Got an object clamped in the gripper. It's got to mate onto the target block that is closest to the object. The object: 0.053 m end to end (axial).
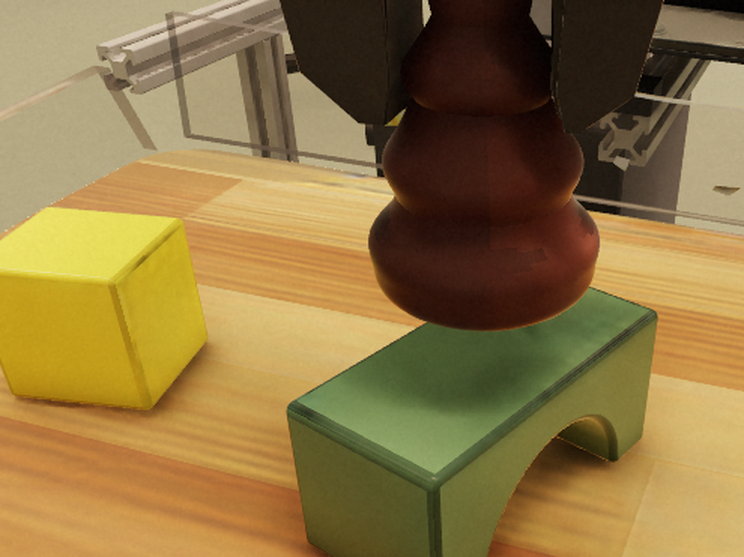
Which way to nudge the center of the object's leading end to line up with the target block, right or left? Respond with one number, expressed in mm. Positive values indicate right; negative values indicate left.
0.4

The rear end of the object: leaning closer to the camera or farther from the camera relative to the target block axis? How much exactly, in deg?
0°

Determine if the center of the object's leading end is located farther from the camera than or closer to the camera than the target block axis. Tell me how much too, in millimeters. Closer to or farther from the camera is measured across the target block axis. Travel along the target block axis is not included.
closer, 2.2 mm

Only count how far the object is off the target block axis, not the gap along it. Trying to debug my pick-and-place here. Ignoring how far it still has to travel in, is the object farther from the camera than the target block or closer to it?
Closer

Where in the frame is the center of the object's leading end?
(485, 287)

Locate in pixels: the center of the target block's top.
(488, 351)

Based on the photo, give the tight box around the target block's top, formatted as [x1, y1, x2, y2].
[280, 259, 663, 485]

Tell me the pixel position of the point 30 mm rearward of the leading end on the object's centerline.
(481, 82)

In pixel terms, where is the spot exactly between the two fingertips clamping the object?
(483, 107)

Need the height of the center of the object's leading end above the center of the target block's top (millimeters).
12.9 mm

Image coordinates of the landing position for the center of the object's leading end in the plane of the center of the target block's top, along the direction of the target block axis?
(486, 359)
